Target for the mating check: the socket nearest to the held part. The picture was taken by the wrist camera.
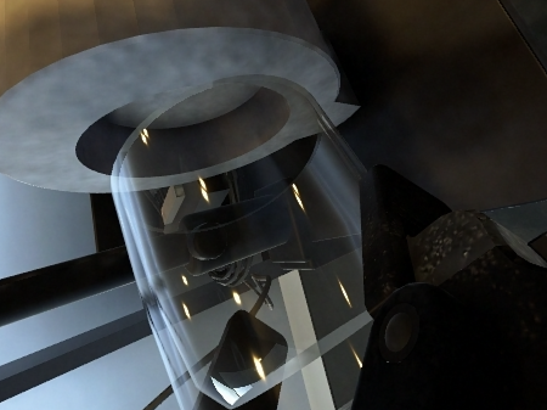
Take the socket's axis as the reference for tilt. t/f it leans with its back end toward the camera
true
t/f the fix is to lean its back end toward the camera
false
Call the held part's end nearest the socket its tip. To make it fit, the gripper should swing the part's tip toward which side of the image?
Right
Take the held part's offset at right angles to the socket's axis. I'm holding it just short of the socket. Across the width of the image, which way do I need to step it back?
To the left.
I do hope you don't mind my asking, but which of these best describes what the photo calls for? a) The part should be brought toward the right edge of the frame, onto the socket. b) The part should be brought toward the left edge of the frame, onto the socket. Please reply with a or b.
b
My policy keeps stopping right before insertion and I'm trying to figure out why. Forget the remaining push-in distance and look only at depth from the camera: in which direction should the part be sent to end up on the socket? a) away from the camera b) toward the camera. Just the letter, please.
a
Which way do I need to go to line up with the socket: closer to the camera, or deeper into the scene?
Deeper into the scene.
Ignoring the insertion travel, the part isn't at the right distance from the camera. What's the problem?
It's too close to the camera.
